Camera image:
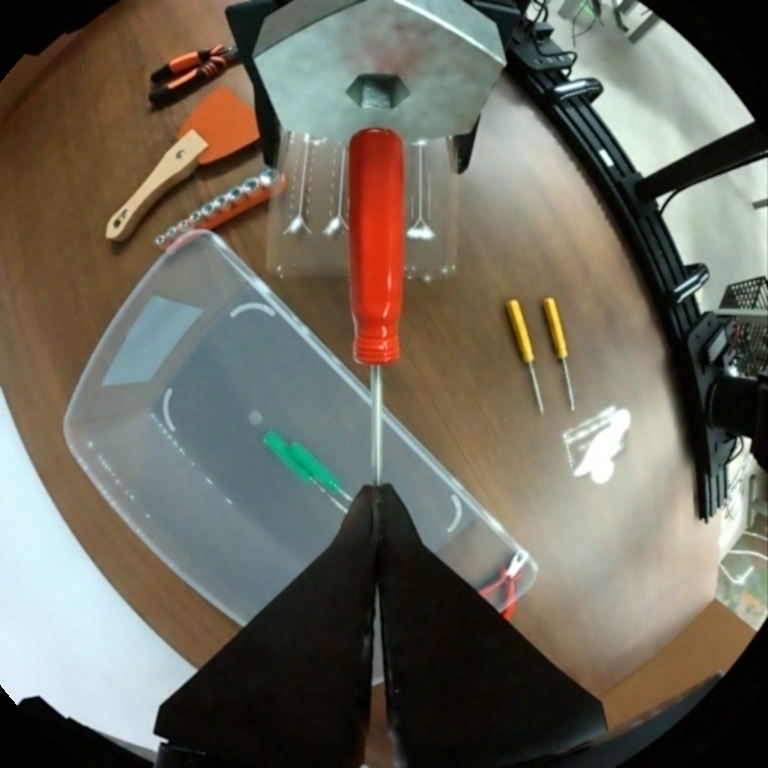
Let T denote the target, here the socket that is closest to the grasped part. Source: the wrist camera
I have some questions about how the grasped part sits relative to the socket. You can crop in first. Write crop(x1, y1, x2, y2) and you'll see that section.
crop(230, 30, 530, 330)
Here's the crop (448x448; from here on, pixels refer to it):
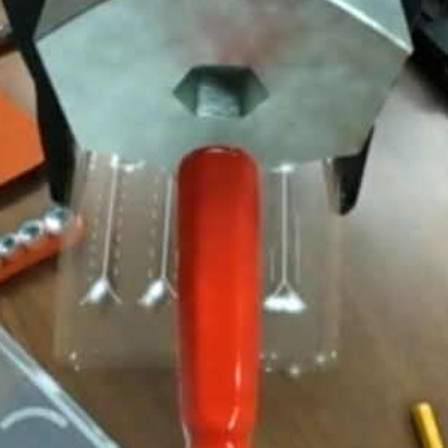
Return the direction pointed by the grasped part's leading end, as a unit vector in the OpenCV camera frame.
[0.00, -0.94, -0.34]
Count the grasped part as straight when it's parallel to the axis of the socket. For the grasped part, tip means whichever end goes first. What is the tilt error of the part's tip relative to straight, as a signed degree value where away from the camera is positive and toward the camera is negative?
-13°
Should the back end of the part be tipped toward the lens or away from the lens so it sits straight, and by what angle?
Toward the lens, 13°
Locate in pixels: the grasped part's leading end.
(218, 151)
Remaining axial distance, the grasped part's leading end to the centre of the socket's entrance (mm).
10 mm
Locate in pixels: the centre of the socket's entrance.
(221, 92)
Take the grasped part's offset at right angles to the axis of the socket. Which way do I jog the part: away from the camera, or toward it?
toward
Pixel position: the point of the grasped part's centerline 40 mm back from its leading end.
(217, 411)
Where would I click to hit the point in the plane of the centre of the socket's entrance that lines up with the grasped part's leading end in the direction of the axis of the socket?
(219, 103)
